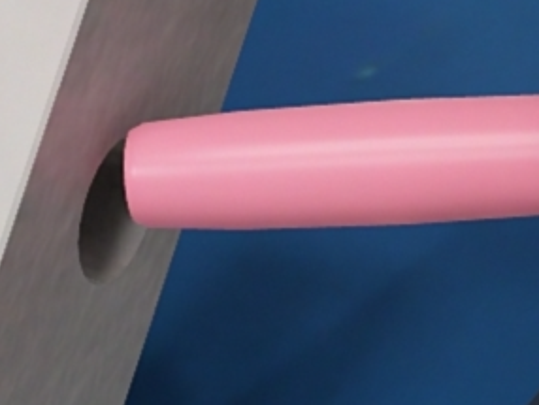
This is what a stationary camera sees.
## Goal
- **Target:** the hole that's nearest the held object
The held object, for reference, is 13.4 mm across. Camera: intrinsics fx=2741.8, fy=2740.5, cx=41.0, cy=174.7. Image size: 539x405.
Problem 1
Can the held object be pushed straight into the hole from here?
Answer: No. Swing the held object's tail end 19° down in the image and 12° closer to the camera, pivoting on its leading end. Shift the held object 4.2 mm down in the image and 6.9 mm farther from the camera. Then guide it straight in.
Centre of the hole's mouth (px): (118, 209)
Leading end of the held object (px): (134, 175)
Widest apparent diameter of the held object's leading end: 105 px
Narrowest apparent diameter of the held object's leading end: 22 px
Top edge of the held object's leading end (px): (132, 123)
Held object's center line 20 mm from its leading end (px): (312, 166)
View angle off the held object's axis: 78°
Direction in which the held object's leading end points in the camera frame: [-0.97, 0.05, 0.24]
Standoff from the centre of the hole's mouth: 4.0 mm
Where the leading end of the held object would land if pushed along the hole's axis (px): (103, 166)
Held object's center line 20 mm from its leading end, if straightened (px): (294, 222)
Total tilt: 22°
